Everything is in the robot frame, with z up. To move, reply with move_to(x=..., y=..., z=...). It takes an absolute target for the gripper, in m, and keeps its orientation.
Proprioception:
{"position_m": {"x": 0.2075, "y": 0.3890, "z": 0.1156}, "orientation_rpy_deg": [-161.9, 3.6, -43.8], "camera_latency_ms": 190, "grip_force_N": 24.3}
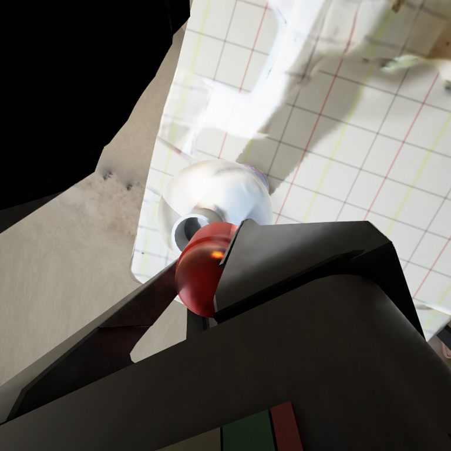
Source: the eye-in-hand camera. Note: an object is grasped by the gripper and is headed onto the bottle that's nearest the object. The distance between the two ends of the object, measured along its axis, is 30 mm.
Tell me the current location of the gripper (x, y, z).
{"x": 0.2075, "y": 0.3890, "z": 0.1156}

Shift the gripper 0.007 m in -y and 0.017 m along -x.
move_to(x=0.1905, y=0.3820, z=0.1156)
